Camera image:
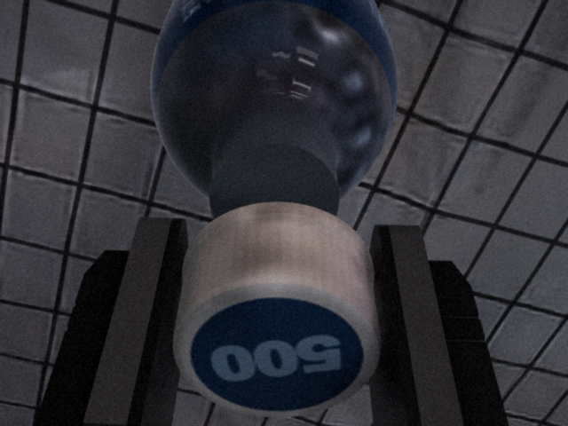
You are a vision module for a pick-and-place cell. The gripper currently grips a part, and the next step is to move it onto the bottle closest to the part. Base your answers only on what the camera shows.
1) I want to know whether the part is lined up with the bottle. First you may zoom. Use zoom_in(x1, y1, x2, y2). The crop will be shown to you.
zoom_in(100, 80, 410, 390)
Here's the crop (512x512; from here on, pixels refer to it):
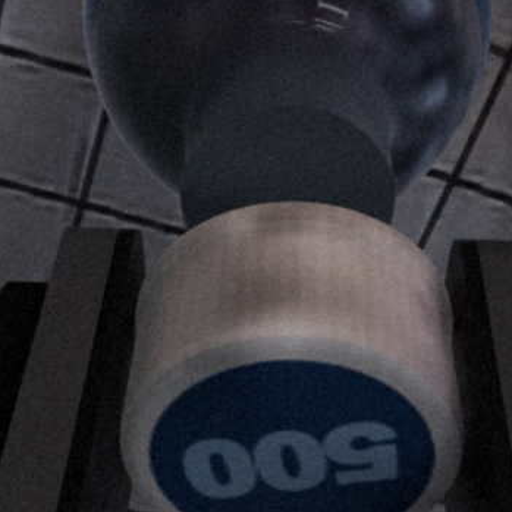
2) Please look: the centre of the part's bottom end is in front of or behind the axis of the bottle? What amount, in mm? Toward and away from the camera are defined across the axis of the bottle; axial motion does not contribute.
0 mm
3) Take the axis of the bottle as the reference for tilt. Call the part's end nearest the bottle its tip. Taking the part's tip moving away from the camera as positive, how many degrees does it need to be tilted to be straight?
4°
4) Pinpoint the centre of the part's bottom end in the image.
(293, 325)
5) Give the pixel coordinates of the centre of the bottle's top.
(287, 201)
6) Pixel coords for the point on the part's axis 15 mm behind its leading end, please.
(292, 442)
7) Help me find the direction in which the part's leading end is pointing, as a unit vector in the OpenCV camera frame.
[0.00, -0.61, 0.79]
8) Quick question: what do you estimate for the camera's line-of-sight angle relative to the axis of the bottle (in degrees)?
33°
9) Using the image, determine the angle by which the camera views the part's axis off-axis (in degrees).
43°
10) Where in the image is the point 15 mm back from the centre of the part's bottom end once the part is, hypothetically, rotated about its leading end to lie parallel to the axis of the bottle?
(294, 433)
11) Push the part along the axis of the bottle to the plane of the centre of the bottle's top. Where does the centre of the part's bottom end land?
(293, 202)
